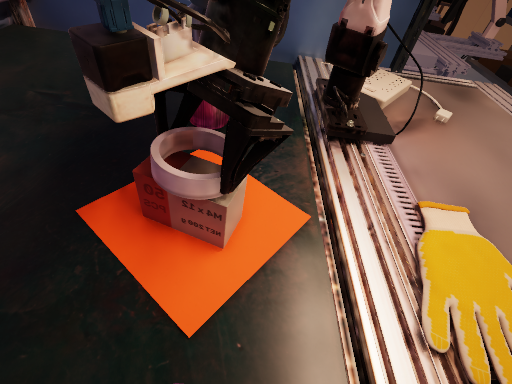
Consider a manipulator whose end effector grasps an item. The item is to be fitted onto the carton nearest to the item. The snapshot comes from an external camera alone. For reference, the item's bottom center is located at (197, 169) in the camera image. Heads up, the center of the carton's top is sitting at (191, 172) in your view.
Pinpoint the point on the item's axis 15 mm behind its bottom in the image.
(198, 157)
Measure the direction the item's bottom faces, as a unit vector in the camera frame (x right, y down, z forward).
[-0.19, 0.73, 0.65]
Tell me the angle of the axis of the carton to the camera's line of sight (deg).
48
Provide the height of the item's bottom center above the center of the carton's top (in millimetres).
5.8
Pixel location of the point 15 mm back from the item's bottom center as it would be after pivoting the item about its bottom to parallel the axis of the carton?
(197, 158)
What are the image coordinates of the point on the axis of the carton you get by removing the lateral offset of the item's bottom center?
(191, 168)
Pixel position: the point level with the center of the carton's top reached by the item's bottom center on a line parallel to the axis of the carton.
(197, 174)
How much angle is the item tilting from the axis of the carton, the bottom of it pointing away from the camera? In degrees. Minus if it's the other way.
-3
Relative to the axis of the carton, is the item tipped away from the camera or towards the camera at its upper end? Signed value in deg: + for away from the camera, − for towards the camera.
3
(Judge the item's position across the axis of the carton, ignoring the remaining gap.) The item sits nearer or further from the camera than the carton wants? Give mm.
Nearer, 2.8 mm.
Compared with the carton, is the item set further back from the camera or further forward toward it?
Further forward
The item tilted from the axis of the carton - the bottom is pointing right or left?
left
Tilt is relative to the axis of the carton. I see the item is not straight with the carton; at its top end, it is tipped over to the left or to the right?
It is tipped to the right.
